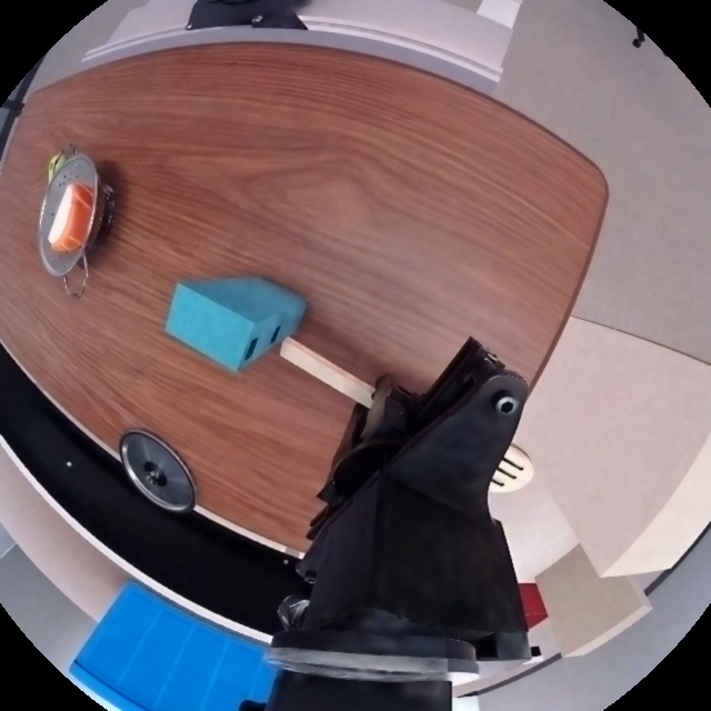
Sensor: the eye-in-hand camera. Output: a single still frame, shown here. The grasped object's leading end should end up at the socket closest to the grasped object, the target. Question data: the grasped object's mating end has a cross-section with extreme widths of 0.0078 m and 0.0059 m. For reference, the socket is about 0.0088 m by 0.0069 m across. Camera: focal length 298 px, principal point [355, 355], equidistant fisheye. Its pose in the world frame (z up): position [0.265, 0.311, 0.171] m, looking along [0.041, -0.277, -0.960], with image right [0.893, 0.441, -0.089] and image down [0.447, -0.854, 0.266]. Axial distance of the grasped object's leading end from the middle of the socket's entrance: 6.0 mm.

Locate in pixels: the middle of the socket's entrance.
[275, 334]
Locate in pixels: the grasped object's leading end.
[282, 344]
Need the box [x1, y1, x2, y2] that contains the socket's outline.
[269, 325, 280, 343]
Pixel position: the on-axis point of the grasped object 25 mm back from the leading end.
[331, 373]
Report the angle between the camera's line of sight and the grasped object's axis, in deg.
80
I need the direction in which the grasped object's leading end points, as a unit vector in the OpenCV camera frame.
[-0.86, -0.51, -0.05]
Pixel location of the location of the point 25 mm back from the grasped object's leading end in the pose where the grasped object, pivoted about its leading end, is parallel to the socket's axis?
[333, 370]
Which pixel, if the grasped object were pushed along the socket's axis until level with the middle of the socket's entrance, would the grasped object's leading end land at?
[270, 338]
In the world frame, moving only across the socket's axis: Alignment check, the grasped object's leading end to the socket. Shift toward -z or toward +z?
-z
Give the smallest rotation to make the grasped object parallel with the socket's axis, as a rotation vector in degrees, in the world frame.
[0, 1, 4]
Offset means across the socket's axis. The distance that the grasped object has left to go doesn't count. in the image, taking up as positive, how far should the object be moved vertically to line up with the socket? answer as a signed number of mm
+3 mm
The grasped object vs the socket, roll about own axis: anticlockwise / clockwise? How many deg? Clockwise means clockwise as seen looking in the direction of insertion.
Unclear from this view: somewhere between 1° anticlockwise and 30° anticlockwise. A closer look or another angle would help.
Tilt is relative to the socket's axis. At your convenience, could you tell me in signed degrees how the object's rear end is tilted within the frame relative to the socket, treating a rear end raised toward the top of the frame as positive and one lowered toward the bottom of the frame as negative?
-4°
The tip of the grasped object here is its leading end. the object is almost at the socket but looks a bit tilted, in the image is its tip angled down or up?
its tip is angled up.
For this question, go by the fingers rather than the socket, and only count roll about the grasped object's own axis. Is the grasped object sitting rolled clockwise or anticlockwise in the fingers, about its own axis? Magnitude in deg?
Hard to tell from this view: probably between 18° clockwise and 12° anticlockwise. I'd look again from closer, or from another side.
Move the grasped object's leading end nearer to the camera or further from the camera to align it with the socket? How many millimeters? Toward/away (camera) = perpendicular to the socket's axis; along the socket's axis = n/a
Can't tell exactly from this view: probably between 2 mm further and 12 mm further. A closer look or another angle would help.
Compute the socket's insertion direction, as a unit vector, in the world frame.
[-1.00, 0.00, 0.00]
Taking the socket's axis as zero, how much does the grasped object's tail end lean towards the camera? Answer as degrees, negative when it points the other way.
-1
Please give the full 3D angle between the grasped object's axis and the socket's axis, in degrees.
4
